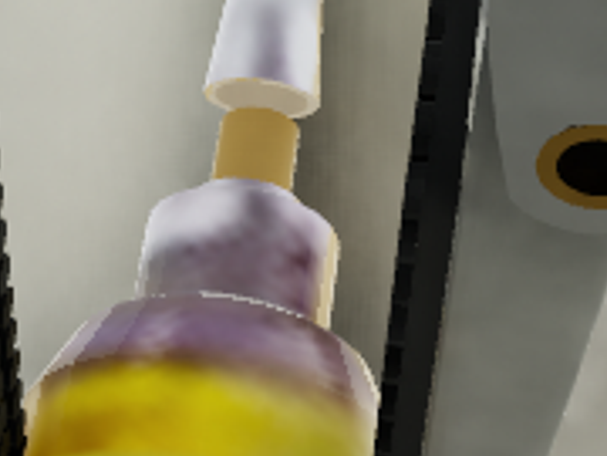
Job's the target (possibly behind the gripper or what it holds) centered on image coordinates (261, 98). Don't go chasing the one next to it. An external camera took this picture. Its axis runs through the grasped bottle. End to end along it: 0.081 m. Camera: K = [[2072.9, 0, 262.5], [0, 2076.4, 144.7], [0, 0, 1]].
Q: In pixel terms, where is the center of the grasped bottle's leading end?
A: (259, 128)
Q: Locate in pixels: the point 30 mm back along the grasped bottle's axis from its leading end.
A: (213, 419)
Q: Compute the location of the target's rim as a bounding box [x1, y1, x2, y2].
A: [214, 81, 307, 115]
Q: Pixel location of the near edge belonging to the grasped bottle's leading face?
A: (262, 106)
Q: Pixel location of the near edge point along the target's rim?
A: (263, 82)
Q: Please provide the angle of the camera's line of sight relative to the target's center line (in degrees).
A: 71 degrees
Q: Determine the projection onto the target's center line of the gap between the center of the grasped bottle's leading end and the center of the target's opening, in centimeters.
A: 0.16 cm
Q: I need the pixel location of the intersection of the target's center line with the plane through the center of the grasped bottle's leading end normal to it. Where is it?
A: (259, 114)
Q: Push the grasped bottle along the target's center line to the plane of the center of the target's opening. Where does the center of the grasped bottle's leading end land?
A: (261, 112)
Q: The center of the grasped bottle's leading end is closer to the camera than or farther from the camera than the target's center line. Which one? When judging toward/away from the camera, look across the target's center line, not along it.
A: Farther
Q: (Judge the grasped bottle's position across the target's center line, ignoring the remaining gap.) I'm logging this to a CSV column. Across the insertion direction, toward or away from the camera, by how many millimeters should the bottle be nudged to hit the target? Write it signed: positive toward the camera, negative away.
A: 3.9
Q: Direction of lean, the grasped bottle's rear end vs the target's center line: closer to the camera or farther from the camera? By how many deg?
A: Closer, 14 degrees
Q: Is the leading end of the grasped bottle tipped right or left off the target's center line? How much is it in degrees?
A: Right, 1 degree
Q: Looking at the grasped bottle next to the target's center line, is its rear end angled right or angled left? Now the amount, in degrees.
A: Left, 1 degree
